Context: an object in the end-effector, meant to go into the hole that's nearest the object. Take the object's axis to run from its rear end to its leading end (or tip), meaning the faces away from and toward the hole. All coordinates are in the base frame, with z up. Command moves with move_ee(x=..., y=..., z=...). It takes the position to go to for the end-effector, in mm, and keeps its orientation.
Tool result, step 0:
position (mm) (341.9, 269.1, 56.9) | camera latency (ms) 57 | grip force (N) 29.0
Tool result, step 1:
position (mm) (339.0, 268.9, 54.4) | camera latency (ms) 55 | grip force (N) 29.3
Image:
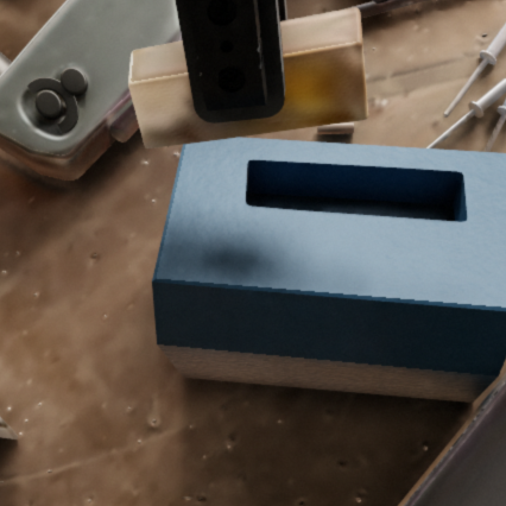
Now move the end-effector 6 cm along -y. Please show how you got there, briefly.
Now at (339.0, 268.9, 54.4)
Move by (0.0, -60.0, 0.0)
x: 339.0 + 0.0 = 339.0
y: 268.9 - 60.0 = 208.9
z: 54.4 + 0.0 = 54.4
Answer: move_ee(x=339.0, y=208.9, z=54.4)
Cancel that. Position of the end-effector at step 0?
(341.9, 269.1, 56.9)
